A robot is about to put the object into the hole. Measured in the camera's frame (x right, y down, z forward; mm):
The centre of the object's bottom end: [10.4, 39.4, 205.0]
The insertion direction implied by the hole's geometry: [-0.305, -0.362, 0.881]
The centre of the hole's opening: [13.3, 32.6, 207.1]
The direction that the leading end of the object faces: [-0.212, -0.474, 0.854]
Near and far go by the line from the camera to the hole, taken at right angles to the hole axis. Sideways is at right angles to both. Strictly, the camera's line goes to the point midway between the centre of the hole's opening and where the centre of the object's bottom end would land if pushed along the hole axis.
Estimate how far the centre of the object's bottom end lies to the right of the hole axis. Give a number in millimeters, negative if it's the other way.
-6
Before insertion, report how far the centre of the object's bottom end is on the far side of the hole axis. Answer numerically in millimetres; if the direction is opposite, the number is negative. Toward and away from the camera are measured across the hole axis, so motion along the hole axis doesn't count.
3
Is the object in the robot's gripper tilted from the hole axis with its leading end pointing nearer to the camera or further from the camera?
Nearer
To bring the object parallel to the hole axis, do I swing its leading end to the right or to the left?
Left
